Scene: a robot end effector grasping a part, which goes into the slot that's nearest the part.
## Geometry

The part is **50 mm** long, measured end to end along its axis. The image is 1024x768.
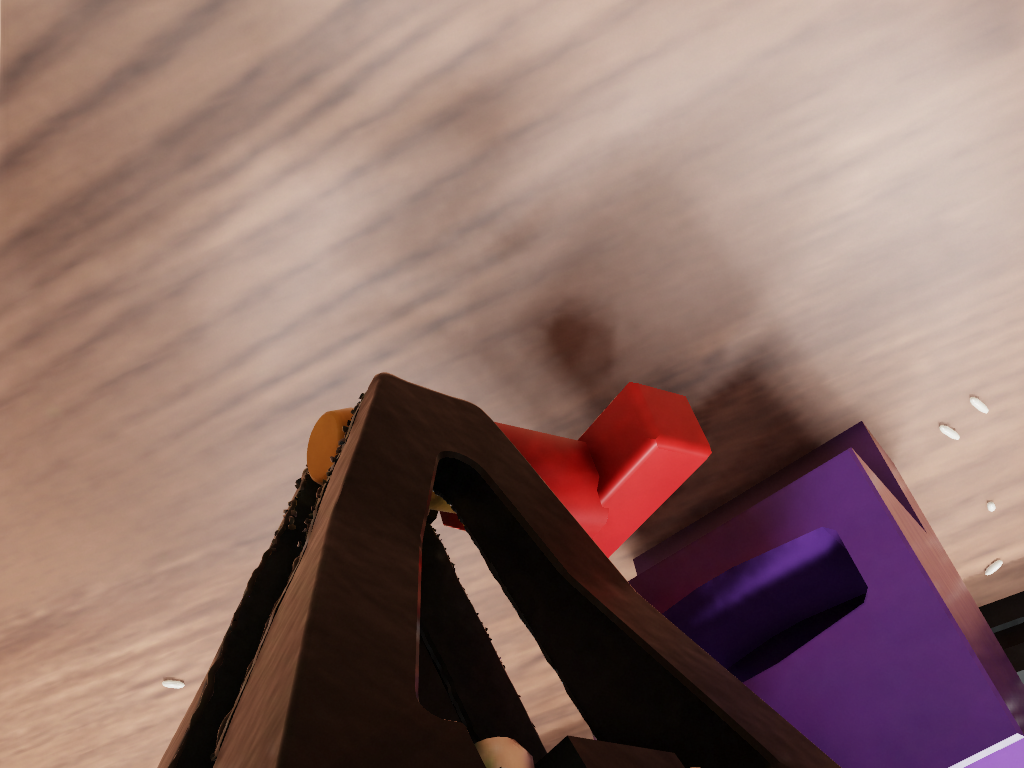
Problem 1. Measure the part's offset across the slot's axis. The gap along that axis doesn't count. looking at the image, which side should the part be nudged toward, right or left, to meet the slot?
right
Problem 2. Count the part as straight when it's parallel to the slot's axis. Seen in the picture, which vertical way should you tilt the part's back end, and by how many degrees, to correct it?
Up, 6°
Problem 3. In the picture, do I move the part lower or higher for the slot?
Move it lower in the picture.
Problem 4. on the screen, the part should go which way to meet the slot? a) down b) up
a
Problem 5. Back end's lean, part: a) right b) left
b
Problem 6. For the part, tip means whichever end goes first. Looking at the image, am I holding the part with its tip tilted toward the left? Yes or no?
No
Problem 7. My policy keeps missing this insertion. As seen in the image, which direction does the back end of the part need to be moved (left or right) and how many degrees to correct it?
Right, 21 degrees
